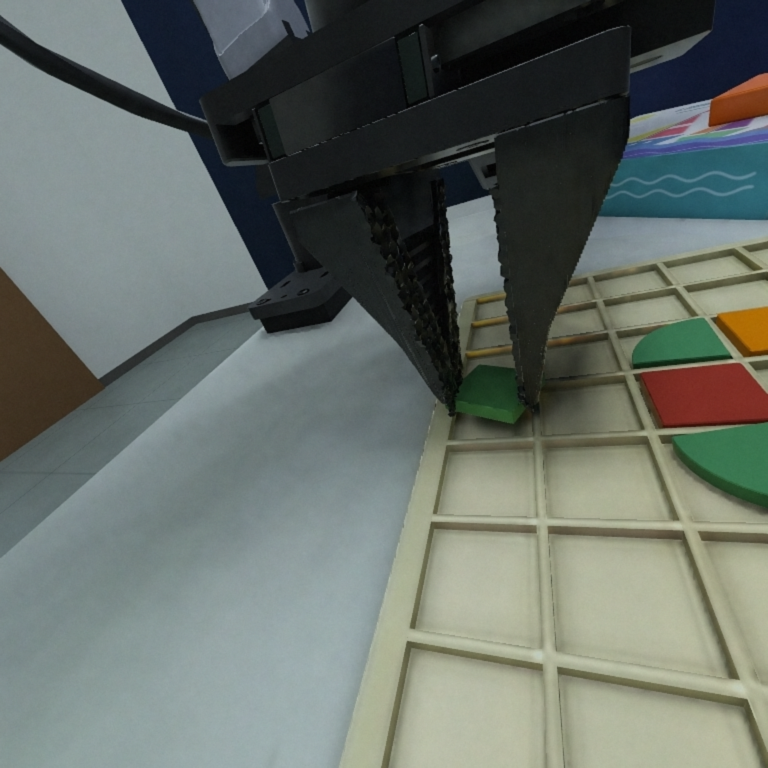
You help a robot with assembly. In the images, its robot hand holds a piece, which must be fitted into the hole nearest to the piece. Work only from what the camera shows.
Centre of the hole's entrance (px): (490, 411)
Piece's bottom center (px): (495, 396)
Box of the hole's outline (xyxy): [447, 384, 533, 440]
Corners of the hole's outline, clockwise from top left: (456, 391), (530, 384), (533, 436), (447, 440)
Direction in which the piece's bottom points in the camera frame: [0.26, 0.85, 0.45]
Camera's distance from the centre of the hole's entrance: 13.9 cm
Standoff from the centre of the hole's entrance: 3.6 mm
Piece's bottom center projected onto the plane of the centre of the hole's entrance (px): (496, 404)
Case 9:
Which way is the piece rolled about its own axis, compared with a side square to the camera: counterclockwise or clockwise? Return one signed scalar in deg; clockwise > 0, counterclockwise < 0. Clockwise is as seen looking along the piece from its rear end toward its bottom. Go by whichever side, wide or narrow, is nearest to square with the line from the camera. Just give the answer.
31
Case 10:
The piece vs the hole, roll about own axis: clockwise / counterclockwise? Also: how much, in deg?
24 deg clockwise
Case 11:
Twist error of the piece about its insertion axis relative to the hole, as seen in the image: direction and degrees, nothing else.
clockwise 24°
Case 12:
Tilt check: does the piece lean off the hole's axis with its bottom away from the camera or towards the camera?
Towards
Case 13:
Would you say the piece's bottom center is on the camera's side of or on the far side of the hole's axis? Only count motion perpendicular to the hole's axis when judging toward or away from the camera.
Far side
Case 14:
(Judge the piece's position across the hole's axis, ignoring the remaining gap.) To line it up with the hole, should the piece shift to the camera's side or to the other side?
the camera's side
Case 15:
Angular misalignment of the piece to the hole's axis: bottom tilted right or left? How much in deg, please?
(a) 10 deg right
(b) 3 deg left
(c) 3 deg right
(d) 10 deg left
b
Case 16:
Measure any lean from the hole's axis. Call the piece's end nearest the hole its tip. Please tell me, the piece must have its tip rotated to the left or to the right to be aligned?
To the right.
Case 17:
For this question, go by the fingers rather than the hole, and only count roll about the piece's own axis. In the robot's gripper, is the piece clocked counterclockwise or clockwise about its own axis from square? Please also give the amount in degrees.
18 deg clockwise
